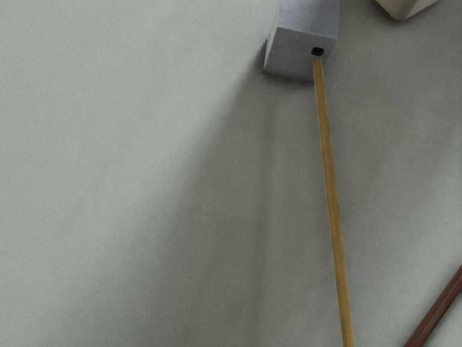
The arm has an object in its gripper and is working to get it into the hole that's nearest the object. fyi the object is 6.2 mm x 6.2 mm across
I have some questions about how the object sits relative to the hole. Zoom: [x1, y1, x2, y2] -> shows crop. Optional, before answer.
[280, 20, 380, 120]
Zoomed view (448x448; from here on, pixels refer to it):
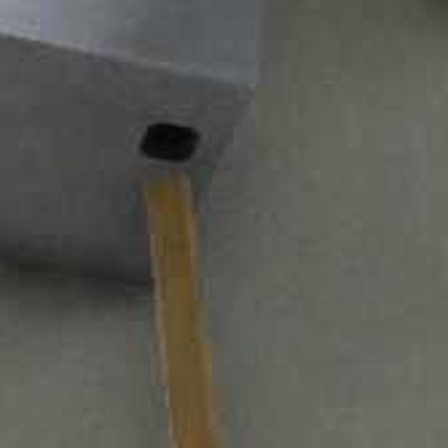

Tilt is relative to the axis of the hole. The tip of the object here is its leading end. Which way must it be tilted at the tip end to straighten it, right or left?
right

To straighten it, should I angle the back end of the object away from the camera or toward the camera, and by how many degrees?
Away from the camera, 4.4 degrees

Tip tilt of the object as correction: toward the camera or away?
As correction, the tip should be tilted 4.4° toward the camera.

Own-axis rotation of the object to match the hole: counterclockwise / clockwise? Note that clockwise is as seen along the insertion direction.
clockwise

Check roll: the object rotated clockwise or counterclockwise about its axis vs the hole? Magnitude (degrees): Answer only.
20.6 degrees counterclockwise

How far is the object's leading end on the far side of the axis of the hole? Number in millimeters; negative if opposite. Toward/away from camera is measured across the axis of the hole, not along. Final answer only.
-0.5

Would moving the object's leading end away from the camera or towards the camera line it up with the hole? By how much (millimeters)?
0.5 mm away

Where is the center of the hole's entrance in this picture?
(169, 142)

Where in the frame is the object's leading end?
(167, 188)

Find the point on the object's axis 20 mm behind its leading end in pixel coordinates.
(179, 297)

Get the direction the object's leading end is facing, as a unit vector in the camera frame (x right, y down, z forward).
[0.01, -0.88, 0.48]

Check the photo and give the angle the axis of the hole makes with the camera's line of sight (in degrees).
50.2

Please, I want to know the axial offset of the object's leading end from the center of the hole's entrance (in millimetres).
8.5

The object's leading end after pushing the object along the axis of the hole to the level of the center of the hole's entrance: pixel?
(172, 140)
